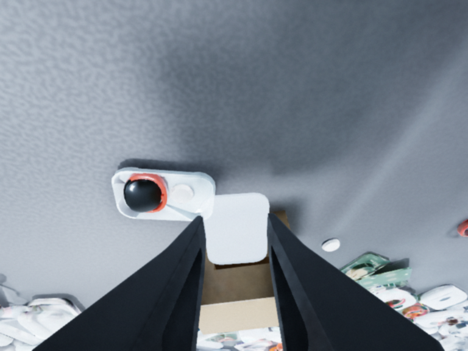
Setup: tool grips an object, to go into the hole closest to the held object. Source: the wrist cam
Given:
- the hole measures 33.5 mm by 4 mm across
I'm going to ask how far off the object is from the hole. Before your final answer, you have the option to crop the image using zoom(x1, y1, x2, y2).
zoom(170, 160, 300, 290)
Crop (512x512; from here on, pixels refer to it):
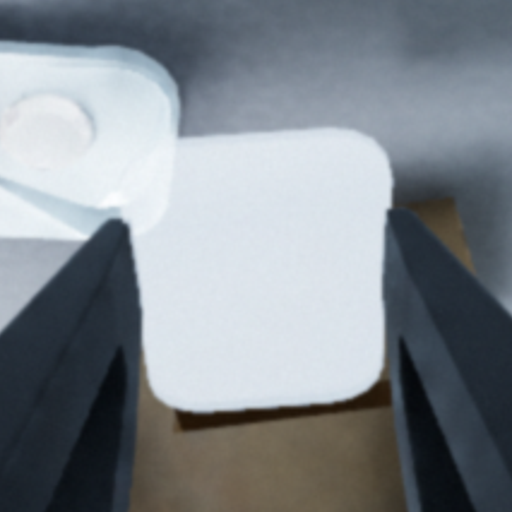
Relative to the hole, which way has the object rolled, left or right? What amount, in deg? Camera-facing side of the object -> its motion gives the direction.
1 degree right
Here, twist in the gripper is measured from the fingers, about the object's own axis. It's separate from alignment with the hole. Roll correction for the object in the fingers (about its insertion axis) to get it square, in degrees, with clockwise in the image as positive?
3°
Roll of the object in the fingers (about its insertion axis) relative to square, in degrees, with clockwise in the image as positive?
-3°
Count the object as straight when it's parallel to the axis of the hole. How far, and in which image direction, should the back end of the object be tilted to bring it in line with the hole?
6° to the left
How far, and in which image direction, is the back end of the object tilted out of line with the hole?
6° to the right
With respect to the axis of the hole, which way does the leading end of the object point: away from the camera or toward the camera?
toward
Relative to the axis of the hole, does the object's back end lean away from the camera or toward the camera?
away
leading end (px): (267, 402)
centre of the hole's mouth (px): (292, 405)
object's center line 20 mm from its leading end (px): (262, 304)
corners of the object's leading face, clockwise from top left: (175, 404), (358, 391), (360, 400), (175, 414)
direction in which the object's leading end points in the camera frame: [0.04, 0.82, 0.57]
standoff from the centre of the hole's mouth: 1.5 mm
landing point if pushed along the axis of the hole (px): (269, 408)
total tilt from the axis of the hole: 8 degrees
